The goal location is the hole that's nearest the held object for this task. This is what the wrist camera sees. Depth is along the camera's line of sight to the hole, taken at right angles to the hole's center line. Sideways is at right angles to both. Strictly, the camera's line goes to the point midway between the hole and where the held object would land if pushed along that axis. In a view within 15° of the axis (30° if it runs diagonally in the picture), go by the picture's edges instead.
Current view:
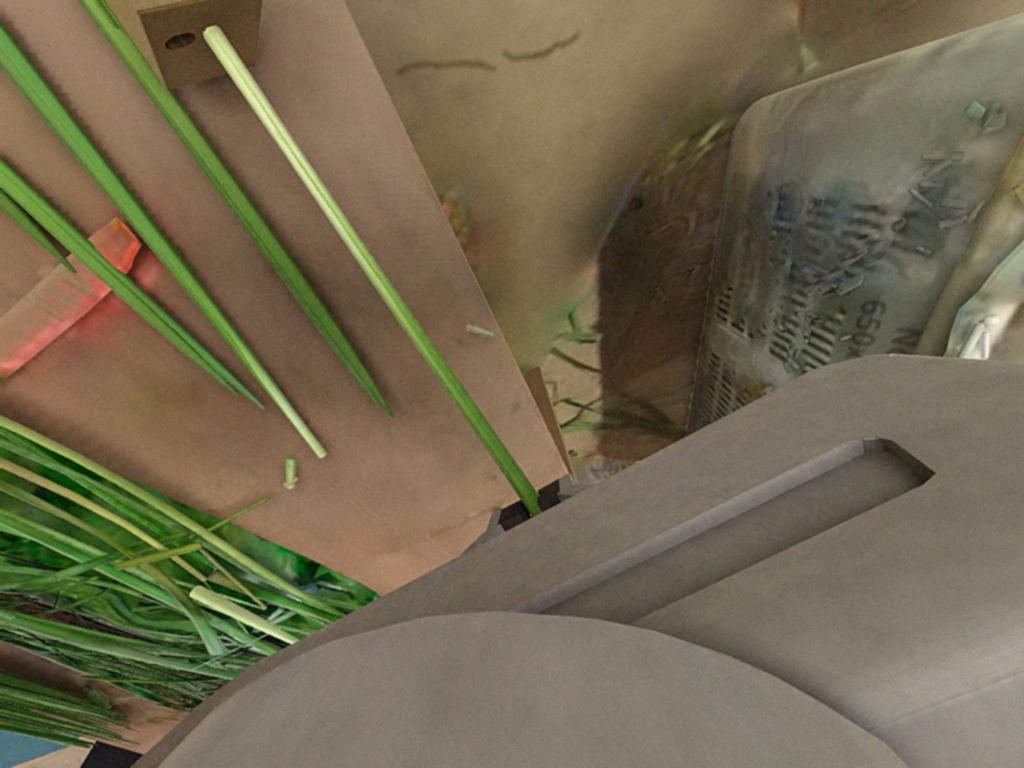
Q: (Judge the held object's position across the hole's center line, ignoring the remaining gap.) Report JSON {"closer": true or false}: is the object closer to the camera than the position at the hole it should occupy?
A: {"closer": true}
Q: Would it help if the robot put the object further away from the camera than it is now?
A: Yes
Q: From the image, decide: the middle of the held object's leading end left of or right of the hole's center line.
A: right
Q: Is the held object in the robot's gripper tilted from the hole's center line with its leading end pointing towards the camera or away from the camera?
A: away
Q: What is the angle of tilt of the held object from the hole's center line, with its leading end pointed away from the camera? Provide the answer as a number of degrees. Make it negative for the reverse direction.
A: 14
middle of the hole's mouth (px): (180, 41)
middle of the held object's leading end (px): (208, 28)
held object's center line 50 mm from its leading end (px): (335, 215)
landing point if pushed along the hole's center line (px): (200, 14)
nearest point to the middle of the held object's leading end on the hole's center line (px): (188, 54)
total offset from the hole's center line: 13.1 mm
